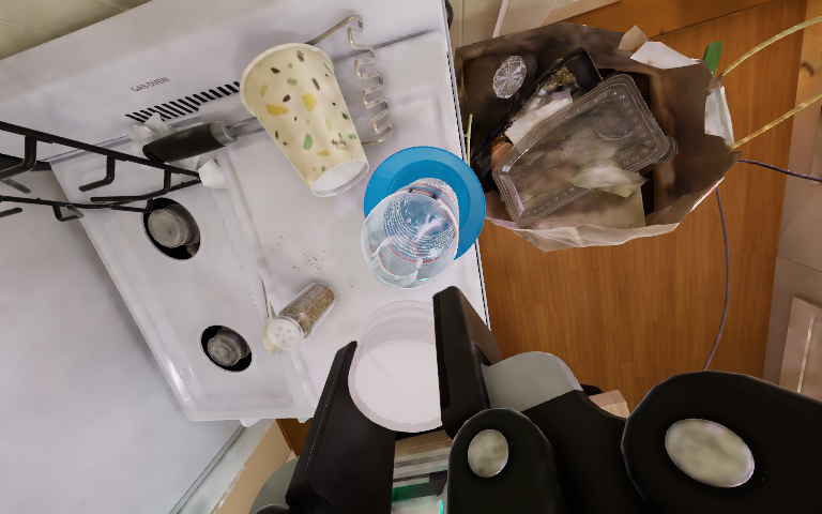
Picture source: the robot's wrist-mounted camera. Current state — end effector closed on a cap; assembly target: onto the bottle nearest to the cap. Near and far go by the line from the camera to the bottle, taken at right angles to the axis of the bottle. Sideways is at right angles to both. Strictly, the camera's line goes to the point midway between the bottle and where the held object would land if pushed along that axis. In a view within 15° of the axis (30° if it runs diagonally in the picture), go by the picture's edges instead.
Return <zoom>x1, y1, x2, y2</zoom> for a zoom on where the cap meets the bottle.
<zoom>300, 130, 560, 390</zoom>
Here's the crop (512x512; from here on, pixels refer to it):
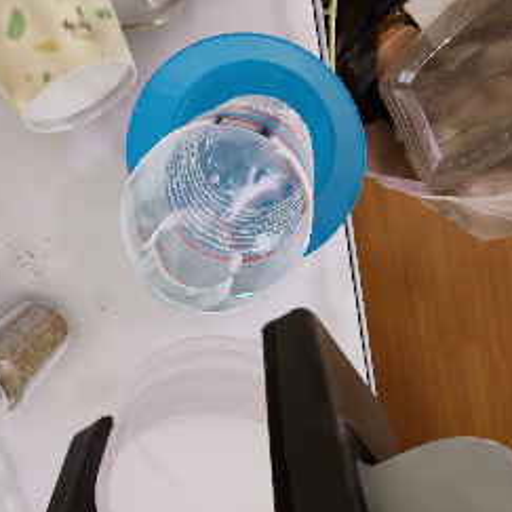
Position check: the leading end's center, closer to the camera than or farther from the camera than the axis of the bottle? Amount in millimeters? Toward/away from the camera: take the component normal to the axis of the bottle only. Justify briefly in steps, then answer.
Leading end at [219, 428], bottle at [186, 269]
Gap along the axis ≈ 71.0 mm
Pushed straight on, it lands at [263, 253]
Its miss has a component of 45.4 px closer to the camera
Scale that way ≈ 3.69 px/mm
Offset = 45.4 / 3.69 = 12.3 mm
So: 12.3 mm closer
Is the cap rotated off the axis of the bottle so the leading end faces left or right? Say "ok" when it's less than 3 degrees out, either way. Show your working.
Leading end at [219, 428]
10 mm back along its center line: [214, 481]
If it were straight, that would be at [206, 479]
The difference has a component of 8.5 px right
At about 8.45 px/mm, that's 8.5 / 8.45 = 1.0 mm
Its tail end leans asin(1.0 / 10) = 6° that way, so its leading end points left
So: Left
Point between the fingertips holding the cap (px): [227, 420]
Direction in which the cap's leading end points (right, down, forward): [0.06, -0.35, 0.93]
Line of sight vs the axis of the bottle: 24 degrees
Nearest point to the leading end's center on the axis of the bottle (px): [83, 447]
